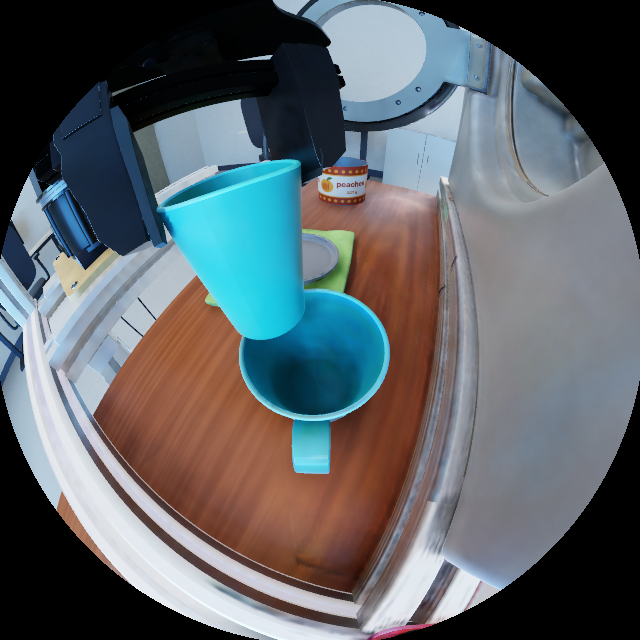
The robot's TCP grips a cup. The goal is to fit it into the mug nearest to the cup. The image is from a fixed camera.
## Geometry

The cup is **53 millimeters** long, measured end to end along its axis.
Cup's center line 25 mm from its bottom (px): (250, 258)
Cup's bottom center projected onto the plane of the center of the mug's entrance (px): (270, 317)
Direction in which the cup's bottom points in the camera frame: [0.10, 0.67, 0.73]

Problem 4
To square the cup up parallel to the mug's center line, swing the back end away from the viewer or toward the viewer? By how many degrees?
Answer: Toward, 6 degrees

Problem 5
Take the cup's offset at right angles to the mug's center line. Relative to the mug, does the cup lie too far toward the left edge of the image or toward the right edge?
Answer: It lies too far toward the left edge.

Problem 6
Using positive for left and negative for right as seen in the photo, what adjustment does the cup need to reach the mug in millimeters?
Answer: -14 mm

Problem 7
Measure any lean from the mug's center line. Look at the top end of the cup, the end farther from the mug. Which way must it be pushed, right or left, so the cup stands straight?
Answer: Right

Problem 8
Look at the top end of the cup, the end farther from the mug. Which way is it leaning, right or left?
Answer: Left

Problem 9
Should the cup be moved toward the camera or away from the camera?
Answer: toward the camera

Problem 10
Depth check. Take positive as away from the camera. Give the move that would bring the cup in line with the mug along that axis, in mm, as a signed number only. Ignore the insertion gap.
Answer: -16
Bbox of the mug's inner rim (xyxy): [243, 290, 385, 414]
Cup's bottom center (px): (268, 311)
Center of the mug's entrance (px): (313, 342)
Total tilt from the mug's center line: 7 degrees
